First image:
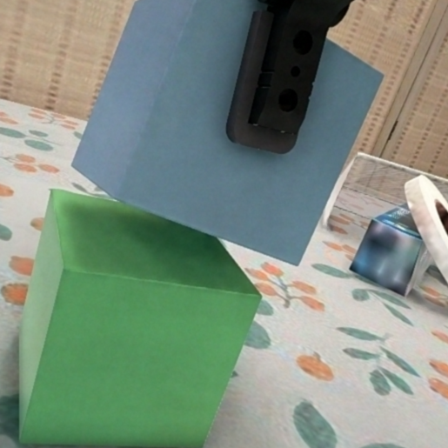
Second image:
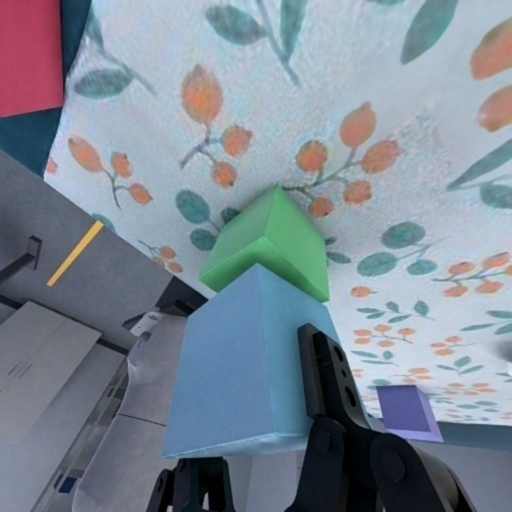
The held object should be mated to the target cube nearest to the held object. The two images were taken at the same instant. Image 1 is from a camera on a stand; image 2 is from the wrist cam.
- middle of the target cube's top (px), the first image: [147, 236]
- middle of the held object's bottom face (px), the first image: [175, 212]
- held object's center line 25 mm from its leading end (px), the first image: [200, 149]
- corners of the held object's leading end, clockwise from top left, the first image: [69, 165], [212, 220], [299, 267], [113, 199]
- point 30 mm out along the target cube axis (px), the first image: [170, 163]
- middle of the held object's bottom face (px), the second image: [258, 311]
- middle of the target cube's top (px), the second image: [260, 289]
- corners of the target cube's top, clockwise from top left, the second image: [195, 279], [263, 235], [331, 301], [259, 323]
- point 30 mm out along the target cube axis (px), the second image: [253, 328]
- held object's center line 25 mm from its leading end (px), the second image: [261, 347]
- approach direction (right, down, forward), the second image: [0.18, -0.68, 0.71]
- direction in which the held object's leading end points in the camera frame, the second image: [-0.07, -0.68, 0.73]
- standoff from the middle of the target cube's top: 13 mm
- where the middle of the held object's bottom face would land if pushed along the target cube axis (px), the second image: [261, 295]
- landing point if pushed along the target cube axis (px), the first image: [164, 244]
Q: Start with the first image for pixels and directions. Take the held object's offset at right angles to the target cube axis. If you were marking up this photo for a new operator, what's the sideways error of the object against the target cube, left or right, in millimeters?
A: Right, 7 mm
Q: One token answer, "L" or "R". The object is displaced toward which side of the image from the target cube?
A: R
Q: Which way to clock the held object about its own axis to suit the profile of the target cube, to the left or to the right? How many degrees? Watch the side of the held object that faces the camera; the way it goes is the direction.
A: left, 2°
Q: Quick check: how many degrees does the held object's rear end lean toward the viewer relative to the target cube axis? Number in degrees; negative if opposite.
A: -14
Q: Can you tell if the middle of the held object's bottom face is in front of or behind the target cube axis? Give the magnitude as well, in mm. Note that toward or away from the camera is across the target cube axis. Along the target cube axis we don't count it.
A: in front, 2 mm
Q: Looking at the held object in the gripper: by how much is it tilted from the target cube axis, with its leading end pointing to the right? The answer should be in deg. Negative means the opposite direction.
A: -5
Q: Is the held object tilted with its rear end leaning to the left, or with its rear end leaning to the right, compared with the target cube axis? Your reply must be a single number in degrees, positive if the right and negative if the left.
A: 5
